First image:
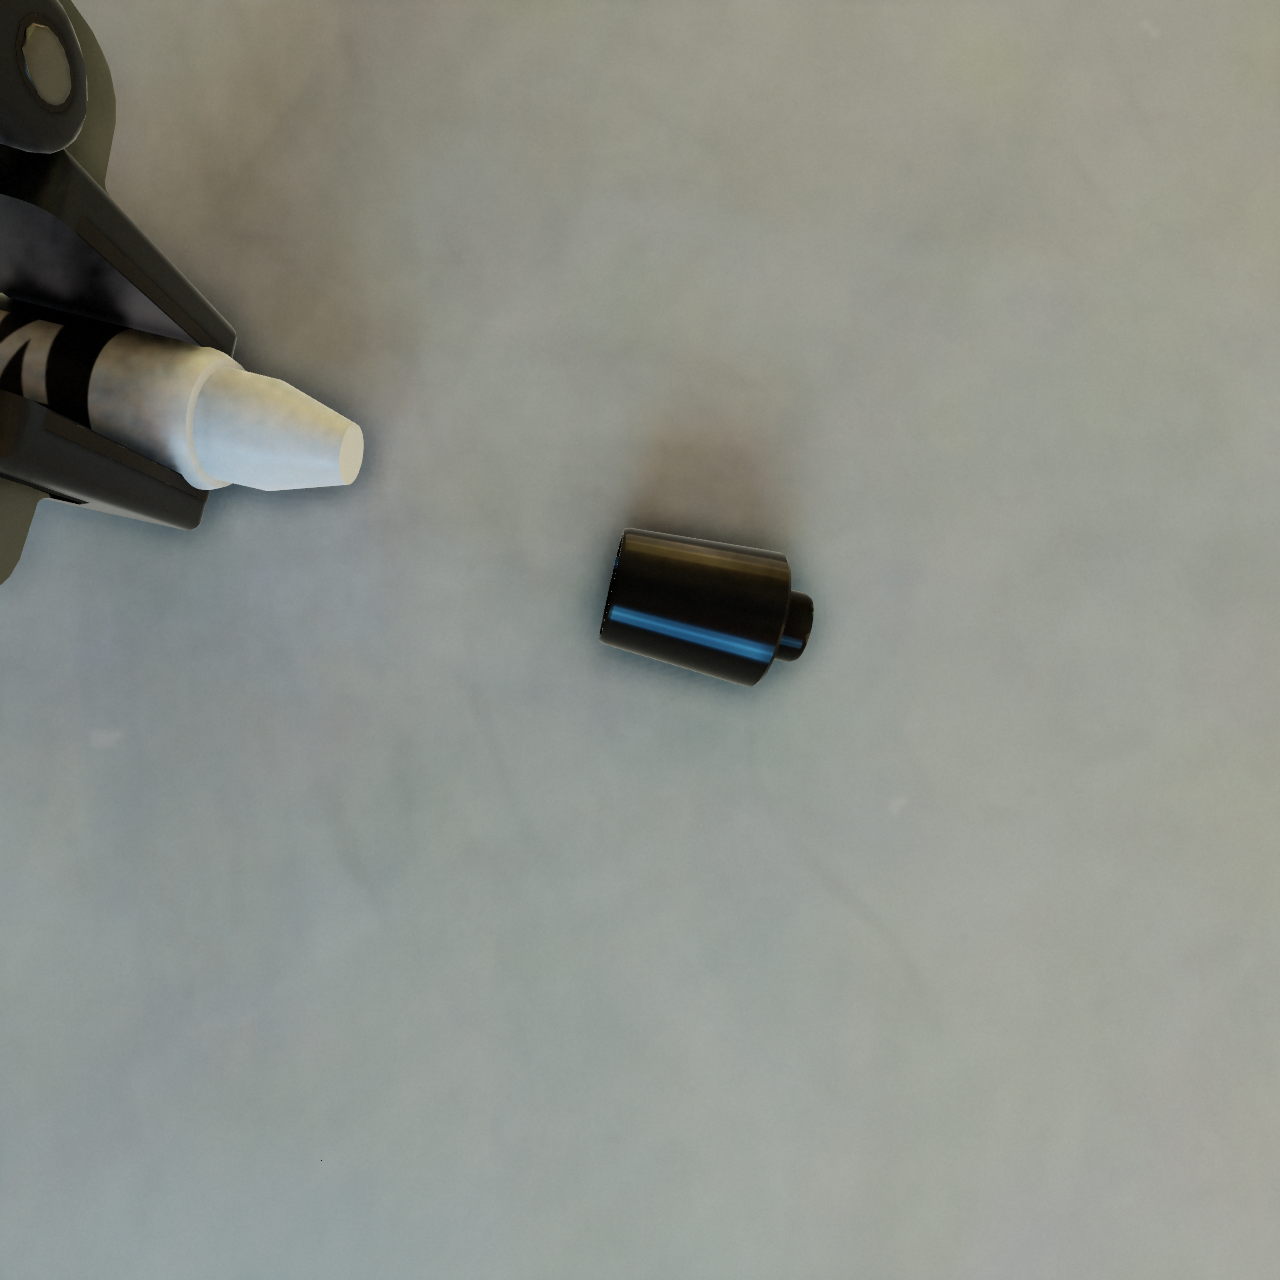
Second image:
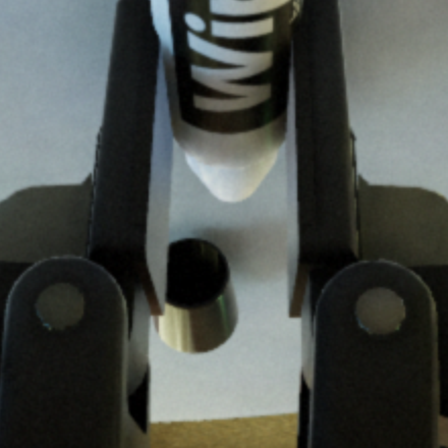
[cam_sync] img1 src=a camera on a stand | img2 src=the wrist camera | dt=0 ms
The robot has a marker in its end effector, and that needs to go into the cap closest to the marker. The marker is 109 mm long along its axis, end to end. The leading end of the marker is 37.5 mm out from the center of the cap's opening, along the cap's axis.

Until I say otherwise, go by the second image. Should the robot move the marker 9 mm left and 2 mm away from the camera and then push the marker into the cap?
Yes. It's already straight, so go ahead.
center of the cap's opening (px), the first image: [611, 584]
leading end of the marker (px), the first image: [351, 454]
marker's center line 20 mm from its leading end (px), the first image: [196, 417]
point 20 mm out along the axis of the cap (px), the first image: [469, 552]
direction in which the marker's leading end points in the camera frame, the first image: [0.97, 0.21, 0.10]
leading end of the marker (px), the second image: [232, 181]
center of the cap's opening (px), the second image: [190, 272]
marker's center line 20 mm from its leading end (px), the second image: [230, 107]
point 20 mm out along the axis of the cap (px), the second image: [184, 224]
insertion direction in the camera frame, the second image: [0.03, 0.67, 0.74]
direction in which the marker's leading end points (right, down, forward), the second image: [0.04, 0.66, 0.75]
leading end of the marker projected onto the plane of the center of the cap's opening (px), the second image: [234, 279]
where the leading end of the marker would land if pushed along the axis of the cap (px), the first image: [626, 520]
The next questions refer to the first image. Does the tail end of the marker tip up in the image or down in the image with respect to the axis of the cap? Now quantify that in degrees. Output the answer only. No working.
0°
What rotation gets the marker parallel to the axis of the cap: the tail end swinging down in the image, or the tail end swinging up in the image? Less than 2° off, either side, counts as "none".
none
